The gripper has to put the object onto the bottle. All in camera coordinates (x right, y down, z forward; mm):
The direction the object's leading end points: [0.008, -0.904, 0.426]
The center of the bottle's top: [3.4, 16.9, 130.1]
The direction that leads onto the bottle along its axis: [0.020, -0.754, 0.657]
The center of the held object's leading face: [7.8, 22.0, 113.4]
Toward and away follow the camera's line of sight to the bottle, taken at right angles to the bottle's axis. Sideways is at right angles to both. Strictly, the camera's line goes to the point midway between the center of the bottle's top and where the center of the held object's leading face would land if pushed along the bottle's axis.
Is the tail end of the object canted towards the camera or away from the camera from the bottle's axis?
Away
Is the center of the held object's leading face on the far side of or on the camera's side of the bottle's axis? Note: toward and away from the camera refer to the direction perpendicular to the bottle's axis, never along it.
Camera's side
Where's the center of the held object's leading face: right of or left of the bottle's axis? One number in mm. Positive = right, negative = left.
5.1
